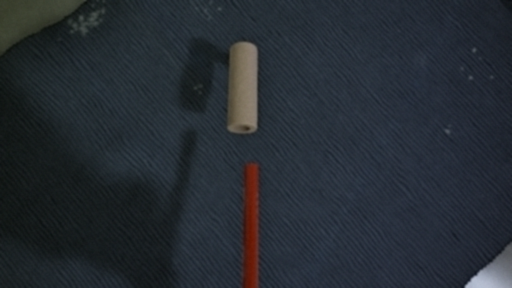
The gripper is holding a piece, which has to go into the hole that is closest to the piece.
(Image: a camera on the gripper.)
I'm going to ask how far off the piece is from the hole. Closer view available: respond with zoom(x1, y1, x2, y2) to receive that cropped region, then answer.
zoom(190, 100, 310, 220)
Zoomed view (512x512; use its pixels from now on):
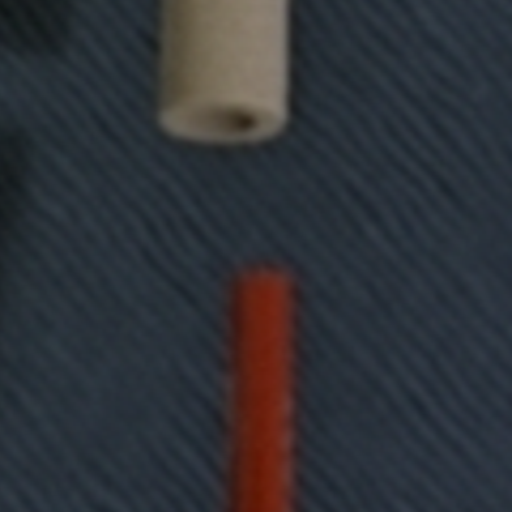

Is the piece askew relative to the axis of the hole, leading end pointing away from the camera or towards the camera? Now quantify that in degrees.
0.5° towards
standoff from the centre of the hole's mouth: 20.9 mm
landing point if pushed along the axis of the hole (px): (262, 121)
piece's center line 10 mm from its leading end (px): (260, 357)
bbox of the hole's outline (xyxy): [186, 110, 258, 134]
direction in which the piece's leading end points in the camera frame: [0.00, -0.96, 0.27]
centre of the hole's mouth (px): (222, 122)
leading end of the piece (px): (260, 278)
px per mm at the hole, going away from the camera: 2.5
